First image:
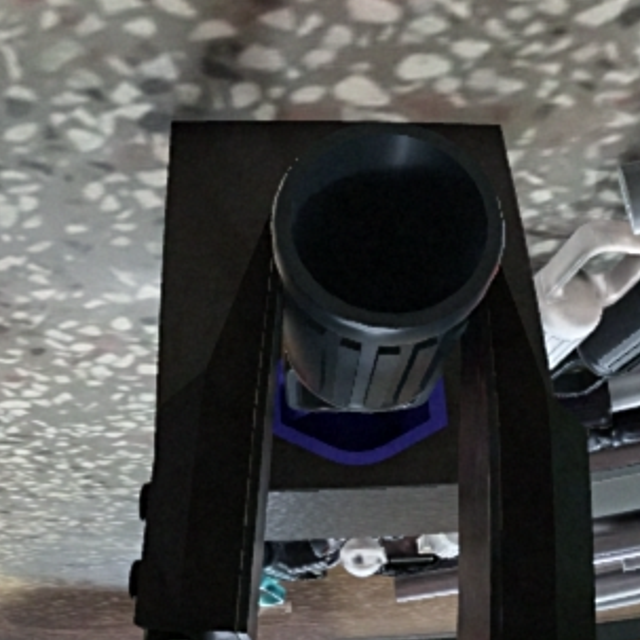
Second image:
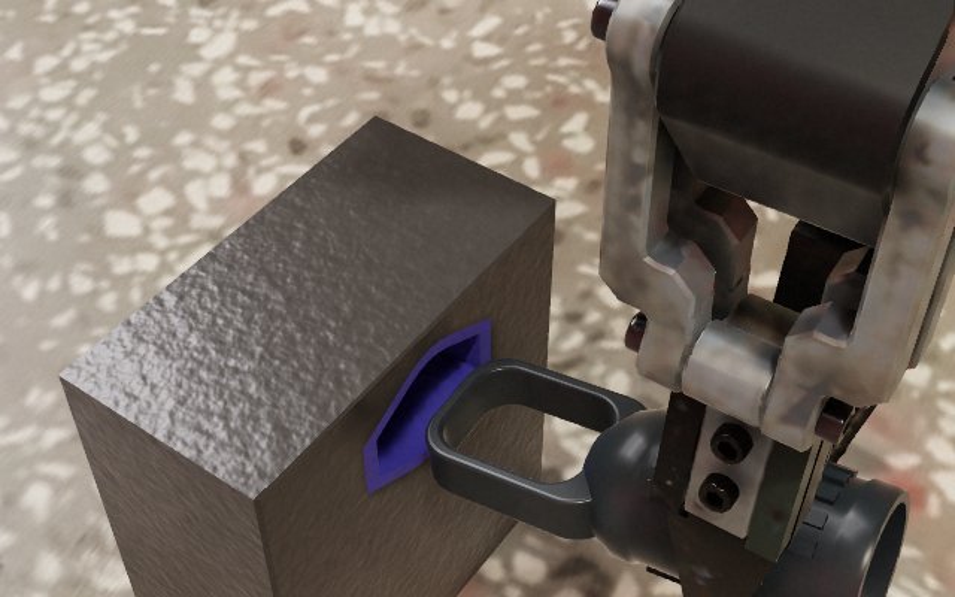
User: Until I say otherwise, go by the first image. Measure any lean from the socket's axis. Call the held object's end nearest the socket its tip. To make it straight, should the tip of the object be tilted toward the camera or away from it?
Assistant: The tip should be tilted 10° toward the camera.

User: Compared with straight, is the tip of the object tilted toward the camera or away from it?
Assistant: The tip is tilted 10° away from the camera.

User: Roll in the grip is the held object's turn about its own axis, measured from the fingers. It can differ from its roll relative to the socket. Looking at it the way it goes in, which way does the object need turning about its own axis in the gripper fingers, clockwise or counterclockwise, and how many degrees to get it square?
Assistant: 4° clockwise

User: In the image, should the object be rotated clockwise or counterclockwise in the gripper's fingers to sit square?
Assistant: clockwise
